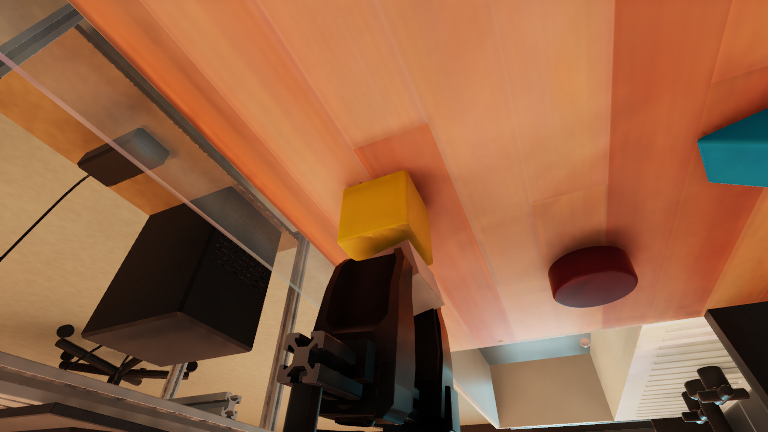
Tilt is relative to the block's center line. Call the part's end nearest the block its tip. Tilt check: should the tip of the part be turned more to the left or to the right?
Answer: right

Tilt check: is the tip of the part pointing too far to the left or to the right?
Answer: left

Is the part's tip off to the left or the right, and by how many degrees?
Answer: The left, 13.4°

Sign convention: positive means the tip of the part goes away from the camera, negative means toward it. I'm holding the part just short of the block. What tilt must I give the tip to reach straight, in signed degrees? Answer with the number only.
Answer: -1.9

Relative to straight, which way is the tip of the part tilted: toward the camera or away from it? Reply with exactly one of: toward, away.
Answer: away

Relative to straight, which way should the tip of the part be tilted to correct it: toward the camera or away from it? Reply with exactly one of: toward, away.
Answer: toward

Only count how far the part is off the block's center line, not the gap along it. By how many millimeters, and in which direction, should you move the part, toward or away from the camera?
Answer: 2.9 mm toward the camera

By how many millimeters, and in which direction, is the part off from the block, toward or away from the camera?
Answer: 2.9 mm away from the camera

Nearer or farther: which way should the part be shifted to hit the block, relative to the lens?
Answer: Nearer
